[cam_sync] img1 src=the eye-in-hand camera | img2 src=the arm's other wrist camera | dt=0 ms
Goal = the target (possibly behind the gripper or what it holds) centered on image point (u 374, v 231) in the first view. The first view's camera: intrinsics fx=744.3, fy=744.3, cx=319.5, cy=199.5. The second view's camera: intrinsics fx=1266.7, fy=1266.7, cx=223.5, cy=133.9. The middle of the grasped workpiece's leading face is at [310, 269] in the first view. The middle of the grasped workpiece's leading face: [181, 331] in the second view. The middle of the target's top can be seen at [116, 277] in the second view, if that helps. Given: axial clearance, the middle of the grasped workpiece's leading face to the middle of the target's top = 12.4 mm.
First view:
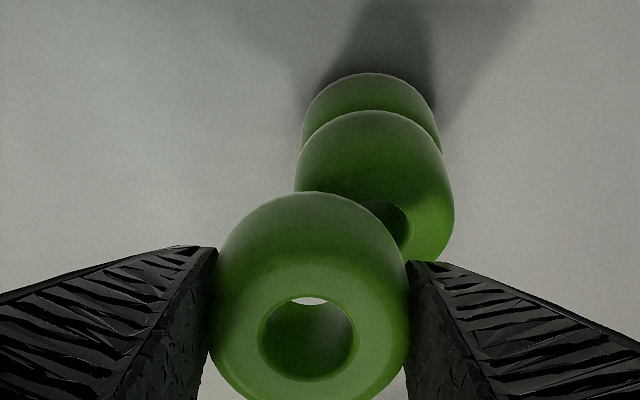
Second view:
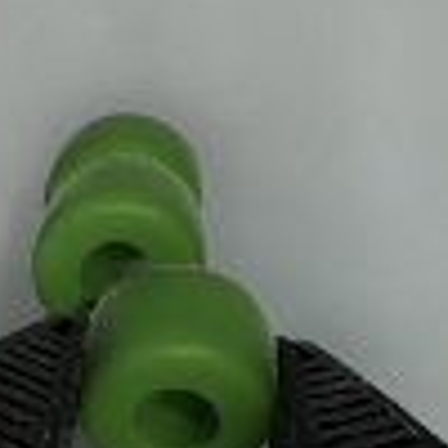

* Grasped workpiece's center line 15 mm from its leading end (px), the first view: [308, 322]
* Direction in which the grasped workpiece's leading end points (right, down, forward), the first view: [0.00, -0.38, 0.93]
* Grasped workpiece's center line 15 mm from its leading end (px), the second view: [176, 402]
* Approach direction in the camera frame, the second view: [0.00, -0.32, 0.95]
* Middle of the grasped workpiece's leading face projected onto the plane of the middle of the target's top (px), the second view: [183, 294]
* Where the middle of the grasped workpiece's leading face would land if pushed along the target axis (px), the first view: [310, 221]

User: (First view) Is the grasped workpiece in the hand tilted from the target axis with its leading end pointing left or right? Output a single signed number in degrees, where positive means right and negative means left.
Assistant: 0

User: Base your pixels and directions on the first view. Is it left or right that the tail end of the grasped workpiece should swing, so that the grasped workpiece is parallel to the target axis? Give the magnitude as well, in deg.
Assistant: 0 degrees

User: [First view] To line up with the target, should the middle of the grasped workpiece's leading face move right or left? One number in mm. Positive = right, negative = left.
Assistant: 10.5

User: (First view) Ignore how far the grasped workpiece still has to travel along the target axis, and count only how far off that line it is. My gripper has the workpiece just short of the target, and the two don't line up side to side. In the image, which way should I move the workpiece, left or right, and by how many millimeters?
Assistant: Right, 10.5 mm

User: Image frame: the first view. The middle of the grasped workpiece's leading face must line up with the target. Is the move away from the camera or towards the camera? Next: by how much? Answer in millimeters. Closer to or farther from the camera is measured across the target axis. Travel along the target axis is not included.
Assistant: Away, 2.7 mm

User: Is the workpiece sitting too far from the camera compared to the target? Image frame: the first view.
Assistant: No

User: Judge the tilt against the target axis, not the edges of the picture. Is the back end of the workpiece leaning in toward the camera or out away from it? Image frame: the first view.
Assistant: toward

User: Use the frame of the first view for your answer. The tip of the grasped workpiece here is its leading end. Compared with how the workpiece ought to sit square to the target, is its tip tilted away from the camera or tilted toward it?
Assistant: Away from the camera

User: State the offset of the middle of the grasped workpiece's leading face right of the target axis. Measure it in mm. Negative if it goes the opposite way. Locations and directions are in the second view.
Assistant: 10.7

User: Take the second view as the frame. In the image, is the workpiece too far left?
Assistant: No

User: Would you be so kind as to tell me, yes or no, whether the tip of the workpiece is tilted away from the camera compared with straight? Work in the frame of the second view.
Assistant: No
